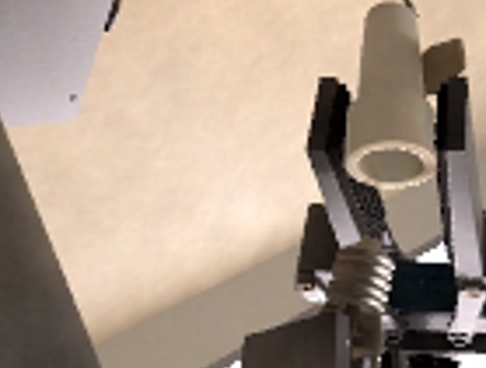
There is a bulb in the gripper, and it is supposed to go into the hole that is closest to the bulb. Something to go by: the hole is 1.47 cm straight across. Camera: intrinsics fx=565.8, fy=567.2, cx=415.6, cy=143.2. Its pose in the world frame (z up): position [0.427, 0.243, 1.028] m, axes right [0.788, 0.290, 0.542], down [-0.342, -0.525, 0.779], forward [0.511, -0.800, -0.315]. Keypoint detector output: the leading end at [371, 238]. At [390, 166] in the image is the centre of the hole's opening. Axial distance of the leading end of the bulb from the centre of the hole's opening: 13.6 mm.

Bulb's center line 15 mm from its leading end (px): [354, 301]
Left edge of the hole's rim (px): [357, 166]
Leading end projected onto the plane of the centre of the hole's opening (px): [372, 187]

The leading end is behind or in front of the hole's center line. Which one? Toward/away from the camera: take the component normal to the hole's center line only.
Behind

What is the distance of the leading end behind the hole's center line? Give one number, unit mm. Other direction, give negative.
+10.2

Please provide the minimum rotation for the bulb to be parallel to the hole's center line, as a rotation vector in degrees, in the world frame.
[-6, 12, -4]

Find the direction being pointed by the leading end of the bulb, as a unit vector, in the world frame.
[0.71, 0.12, -0.70]

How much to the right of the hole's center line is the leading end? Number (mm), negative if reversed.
-4.2

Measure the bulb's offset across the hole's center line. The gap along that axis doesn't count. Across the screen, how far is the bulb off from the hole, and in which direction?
4.2 mm to the left

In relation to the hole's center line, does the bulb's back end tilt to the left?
Yes

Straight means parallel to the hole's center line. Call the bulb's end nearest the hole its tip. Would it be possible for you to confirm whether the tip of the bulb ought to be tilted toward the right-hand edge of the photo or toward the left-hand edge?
It ought to be tilted toward the left-hand edge.

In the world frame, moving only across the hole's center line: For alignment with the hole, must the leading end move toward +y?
Yes
